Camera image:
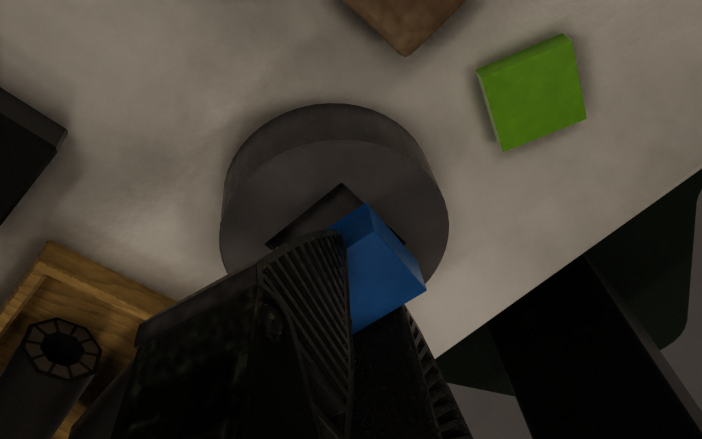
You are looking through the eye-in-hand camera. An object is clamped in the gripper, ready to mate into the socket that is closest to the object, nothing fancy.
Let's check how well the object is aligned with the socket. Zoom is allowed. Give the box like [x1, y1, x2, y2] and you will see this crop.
[210, 70, 490, 350]
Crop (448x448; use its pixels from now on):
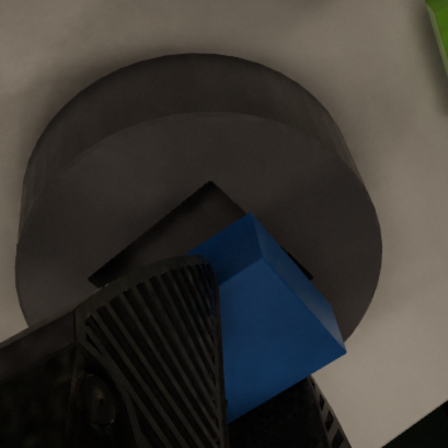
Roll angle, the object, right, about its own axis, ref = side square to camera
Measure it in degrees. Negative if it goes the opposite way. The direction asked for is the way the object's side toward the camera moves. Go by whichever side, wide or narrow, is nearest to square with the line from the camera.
-25
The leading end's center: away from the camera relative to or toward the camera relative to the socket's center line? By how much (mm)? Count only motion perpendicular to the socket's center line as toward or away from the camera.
0 mm
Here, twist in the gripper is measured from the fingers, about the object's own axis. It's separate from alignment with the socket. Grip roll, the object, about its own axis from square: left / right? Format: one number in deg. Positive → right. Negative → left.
-1
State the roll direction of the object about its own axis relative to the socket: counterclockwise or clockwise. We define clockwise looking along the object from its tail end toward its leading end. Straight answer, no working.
clockwise
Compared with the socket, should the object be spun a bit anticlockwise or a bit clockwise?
anticlockwise
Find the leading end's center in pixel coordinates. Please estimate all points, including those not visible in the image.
(230, 299)
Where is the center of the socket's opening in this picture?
(202, 278)
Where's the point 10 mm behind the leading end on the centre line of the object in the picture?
(239, 339)
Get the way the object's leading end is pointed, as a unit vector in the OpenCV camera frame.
[-0.13, -0.57, 0.81]
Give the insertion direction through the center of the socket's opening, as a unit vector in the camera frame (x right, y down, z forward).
[-0.12, -0.57, 0.81]
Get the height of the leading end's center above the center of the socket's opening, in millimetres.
7
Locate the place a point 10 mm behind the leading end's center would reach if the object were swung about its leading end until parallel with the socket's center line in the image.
(238, 339)
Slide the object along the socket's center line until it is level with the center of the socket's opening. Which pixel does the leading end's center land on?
(225, 273)
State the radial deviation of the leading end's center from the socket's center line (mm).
4
